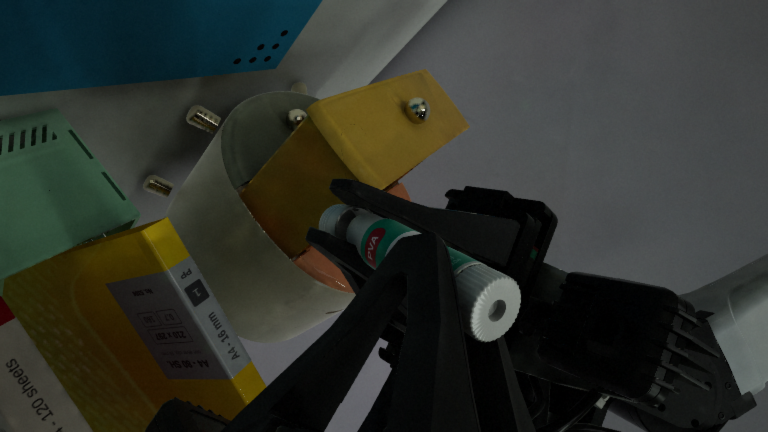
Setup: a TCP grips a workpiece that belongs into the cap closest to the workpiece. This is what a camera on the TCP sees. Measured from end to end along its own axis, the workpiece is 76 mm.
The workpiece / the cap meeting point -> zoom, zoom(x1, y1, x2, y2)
zoom(310, 170, 410, 270)
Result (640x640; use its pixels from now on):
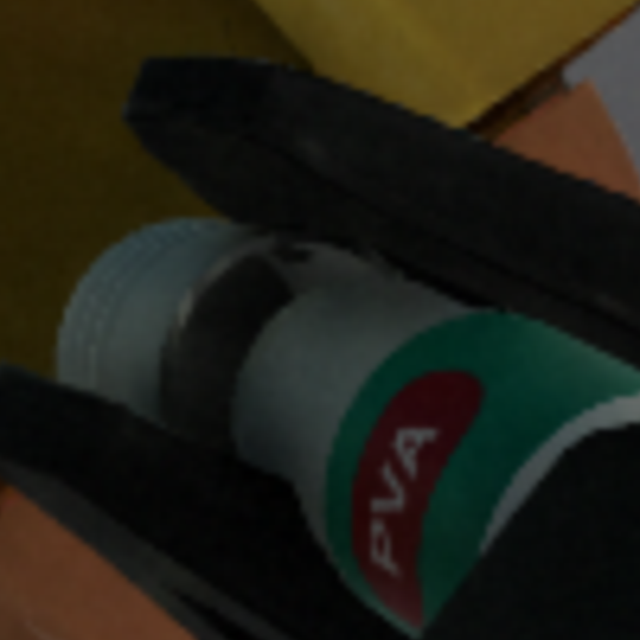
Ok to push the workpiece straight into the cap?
No. Swing the workpiece's rear end 10.5° toward the top of the picture and 7.4° toward the viewer, pivoting on its leading end. Move the workpiece 1.6 mm toward the viewer. Then guide it straight in.
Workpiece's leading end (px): (338, 395)
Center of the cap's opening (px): (300, 382)
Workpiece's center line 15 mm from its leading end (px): (459, 466)
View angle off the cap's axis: 23.8°
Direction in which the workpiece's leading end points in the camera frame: [-0.51, -0.25, 0.82]
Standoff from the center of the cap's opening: 2.7 mm
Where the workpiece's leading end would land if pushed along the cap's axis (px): (321, 391)
